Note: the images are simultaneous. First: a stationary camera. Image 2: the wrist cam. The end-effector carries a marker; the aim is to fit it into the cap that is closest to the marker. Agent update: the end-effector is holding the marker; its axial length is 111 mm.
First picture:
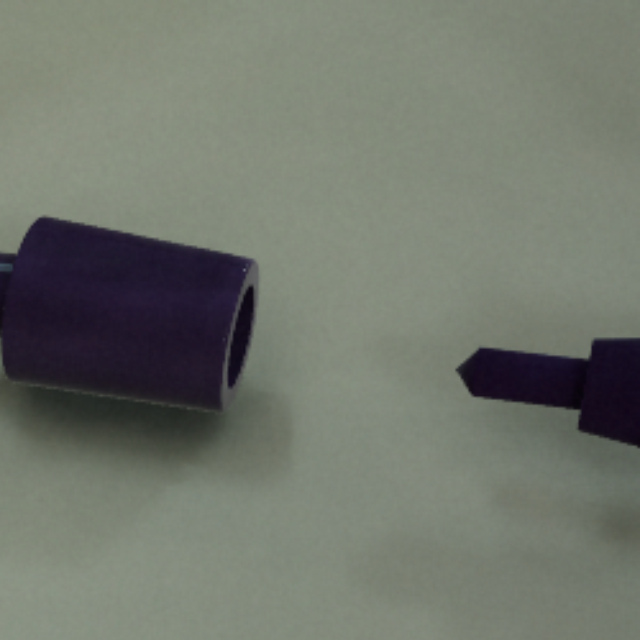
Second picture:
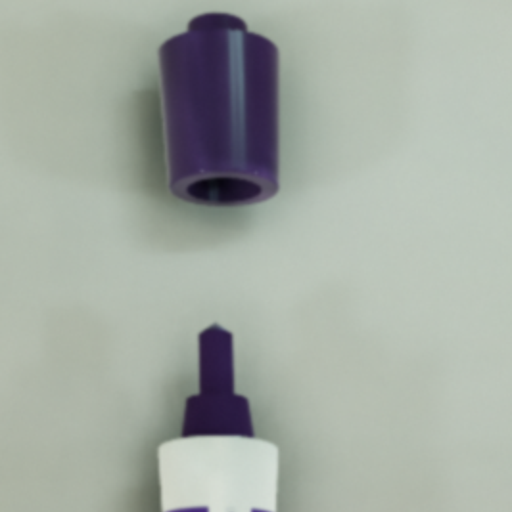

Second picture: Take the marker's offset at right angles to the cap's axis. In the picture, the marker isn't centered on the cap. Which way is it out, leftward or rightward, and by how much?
Leftward, 1.8 mm
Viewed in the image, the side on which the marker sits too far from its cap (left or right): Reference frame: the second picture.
Left
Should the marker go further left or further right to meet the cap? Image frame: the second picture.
right
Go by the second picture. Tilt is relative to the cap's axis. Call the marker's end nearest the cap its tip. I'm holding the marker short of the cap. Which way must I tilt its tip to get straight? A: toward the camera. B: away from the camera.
A
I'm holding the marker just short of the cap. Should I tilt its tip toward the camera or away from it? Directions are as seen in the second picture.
Toward the camera.
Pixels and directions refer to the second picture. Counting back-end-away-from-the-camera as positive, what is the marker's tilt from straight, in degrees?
-4 degrees
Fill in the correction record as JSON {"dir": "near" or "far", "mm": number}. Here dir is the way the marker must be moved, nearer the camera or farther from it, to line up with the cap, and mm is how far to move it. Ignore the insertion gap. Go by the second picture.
{"dir": "far", "mm": 2.4}
